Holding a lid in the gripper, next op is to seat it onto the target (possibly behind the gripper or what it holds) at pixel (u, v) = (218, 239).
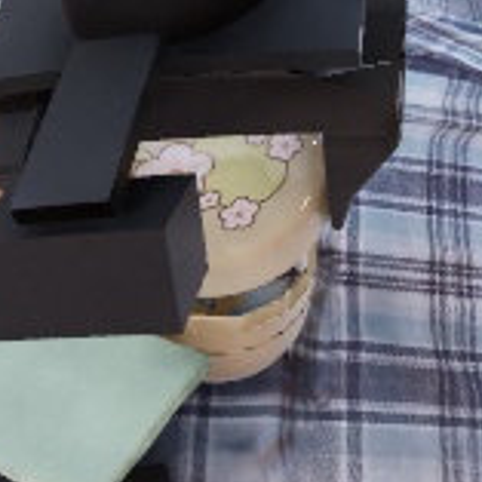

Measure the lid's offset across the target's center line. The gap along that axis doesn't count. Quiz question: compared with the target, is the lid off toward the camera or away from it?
Away from it
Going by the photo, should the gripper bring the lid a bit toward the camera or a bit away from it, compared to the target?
A bit toward the camera, 6.2 mm.
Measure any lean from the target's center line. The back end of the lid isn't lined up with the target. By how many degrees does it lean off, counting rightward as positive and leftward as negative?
-13°
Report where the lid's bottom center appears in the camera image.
[223, 202]
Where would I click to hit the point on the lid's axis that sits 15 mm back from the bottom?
[214, 176]
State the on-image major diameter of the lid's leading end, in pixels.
217
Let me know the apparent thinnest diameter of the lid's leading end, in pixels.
167
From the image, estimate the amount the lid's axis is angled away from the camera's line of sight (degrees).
38
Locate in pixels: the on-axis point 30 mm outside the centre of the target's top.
[222, 184]
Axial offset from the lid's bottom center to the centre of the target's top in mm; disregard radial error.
13.0 mm
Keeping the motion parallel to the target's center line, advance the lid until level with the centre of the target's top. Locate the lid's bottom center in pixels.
[221, 226]
